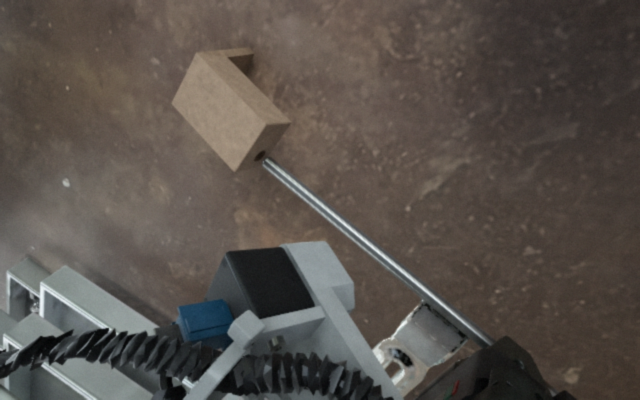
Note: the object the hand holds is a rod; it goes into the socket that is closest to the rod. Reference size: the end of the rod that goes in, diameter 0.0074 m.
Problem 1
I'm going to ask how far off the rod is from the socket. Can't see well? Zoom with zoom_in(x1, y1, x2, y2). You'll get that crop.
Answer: zoom_in(220, 110, 320, 210)
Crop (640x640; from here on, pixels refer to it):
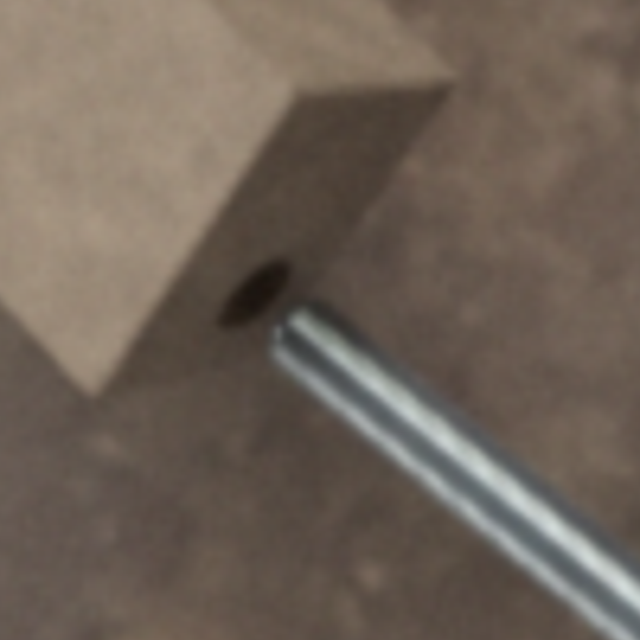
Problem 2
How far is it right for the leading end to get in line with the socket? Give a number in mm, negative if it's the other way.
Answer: -0.4
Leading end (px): [290, 324]
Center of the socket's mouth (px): [256, 294]
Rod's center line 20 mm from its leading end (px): [450, 455]
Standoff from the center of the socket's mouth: 3.1 mm
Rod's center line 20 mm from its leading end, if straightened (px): [435, 478]
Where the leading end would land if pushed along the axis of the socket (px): [268, 301]
